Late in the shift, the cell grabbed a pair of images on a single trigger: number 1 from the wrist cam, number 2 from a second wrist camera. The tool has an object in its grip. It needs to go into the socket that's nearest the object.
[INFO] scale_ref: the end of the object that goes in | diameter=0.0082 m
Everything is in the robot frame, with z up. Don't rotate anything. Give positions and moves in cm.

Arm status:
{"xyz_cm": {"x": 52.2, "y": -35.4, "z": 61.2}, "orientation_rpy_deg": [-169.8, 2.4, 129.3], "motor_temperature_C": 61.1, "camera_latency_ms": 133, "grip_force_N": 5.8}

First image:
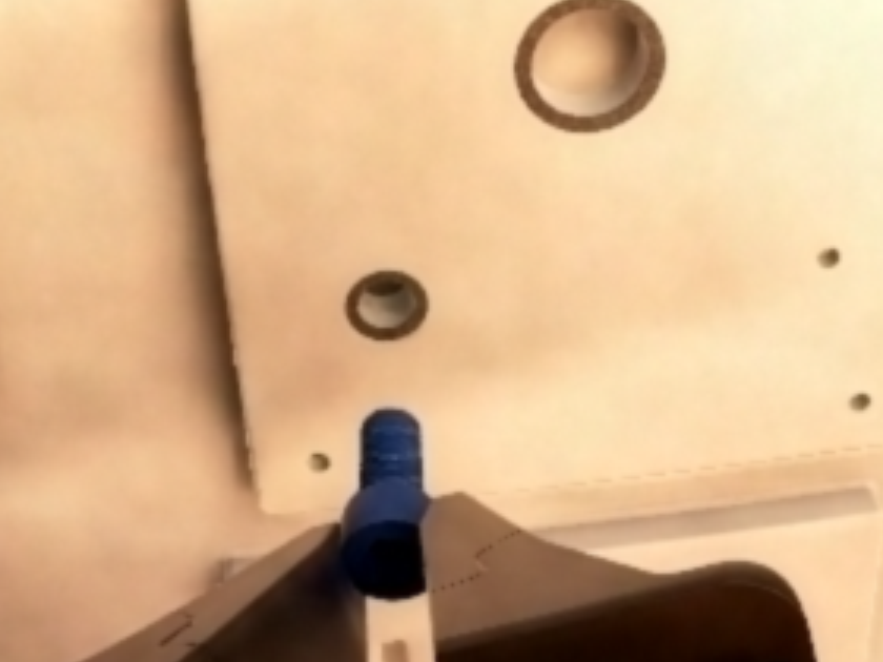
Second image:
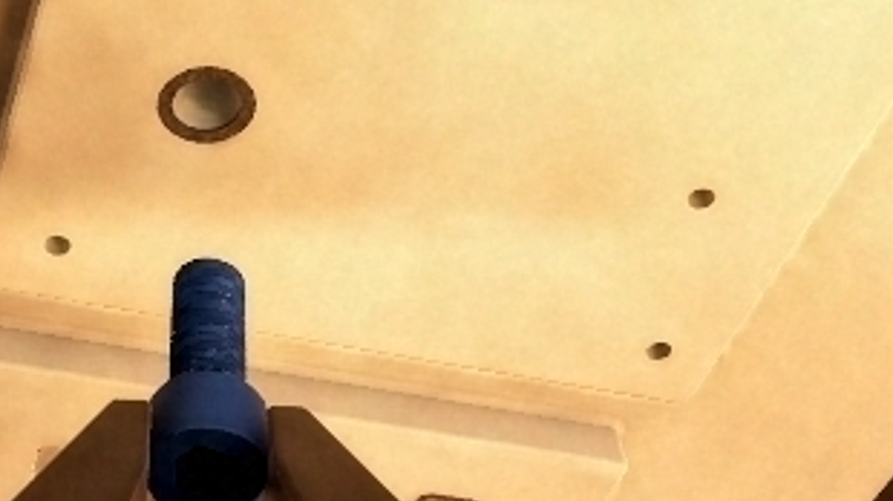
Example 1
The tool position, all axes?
{"x": 52.2, "y": -35.4, "z": 61.2}
